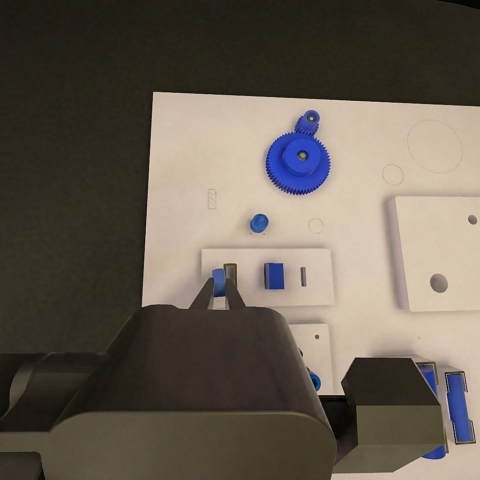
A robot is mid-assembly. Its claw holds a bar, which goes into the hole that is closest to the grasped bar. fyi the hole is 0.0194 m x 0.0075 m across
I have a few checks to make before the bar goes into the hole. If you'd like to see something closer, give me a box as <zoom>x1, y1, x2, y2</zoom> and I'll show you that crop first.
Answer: <zoom>180, 230, 280, 330</zoom>
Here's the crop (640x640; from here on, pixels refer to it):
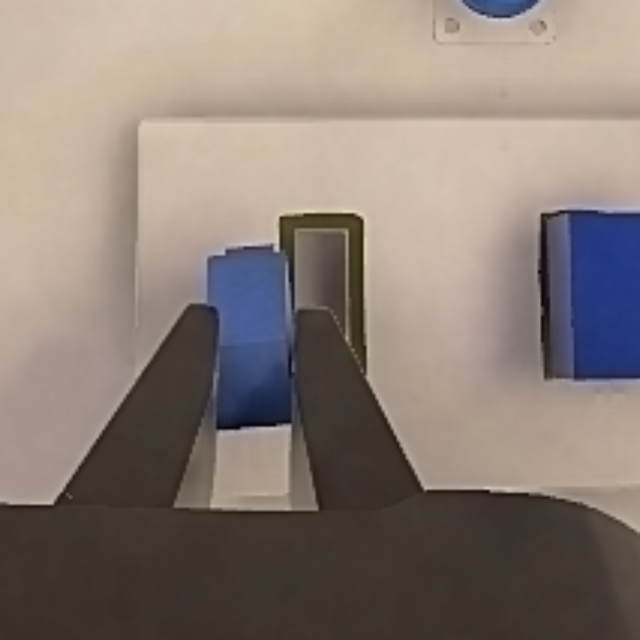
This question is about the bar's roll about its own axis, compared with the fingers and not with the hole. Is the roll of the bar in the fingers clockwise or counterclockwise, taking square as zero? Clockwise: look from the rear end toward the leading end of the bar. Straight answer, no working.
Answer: counterclockwise
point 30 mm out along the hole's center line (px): (330, 296)
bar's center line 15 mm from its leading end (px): (253, 351)
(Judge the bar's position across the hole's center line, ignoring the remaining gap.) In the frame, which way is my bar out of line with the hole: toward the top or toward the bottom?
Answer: bottom
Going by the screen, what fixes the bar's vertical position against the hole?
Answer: Bring it higher
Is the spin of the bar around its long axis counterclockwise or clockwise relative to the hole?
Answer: counterclockwise
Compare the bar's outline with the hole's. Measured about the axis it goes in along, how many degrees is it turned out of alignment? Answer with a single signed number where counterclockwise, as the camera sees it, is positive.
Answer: +6 degrees
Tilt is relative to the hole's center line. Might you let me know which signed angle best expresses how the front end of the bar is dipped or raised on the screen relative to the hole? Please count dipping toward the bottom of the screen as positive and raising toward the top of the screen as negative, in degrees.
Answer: -17°
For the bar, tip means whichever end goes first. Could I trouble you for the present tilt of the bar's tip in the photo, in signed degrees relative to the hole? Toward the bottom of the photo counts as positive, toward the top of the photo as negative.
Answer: -17°
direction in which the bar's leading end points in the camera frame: [-0.06, -0.13, 0.99]
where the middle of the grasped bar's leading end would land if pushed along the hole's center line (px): (257, 314)
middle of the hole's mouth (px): (322, 300)
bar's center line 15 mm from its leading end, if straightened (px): (256, 313)
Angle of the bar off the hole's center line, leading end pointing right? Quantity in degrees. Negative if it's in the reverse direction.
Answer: +1
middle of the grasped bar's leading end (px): (257, 313)
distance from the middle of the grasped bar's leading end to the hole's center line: 8.8 mm
